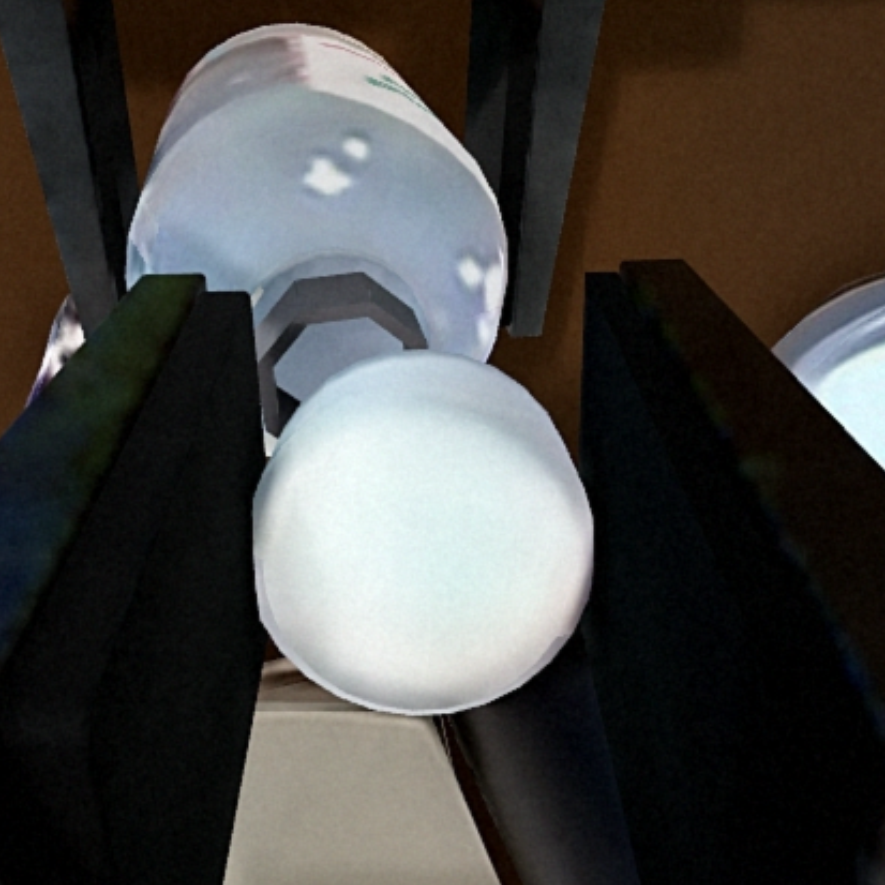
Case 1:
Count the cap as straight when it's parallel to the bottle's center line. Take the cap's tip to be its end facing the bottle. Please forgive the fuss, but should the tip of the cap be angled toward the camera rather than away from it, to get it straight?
Yes
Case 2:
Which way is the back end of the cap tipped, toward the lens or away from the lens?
Toward the lens
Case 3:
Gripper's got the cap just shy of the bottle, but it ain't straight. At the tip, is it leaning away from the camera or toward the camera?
Away
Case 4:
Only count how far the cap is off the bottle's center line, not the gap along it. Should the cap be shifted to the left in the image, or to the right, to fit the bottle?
It should be shifted to the left.
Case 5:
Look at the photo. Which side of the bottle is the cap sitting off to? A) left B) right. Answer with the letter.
B
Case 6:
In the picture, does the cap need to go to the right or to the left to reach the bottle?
It needs to go to the left.
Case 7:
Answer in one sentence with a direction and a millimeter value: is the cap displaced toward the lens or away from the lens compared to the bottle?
It is displaced 2 mm toward the lens.
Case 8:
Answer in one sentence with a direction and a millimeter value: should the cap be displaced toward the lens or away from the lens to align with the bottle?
It should be displaced 2 mm away from the lens.
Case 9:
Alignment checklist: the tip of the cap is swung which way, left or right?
right
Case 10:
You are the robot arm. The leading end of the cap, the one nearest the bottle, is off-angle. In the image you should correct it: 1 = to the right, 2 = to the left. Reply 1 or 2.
2
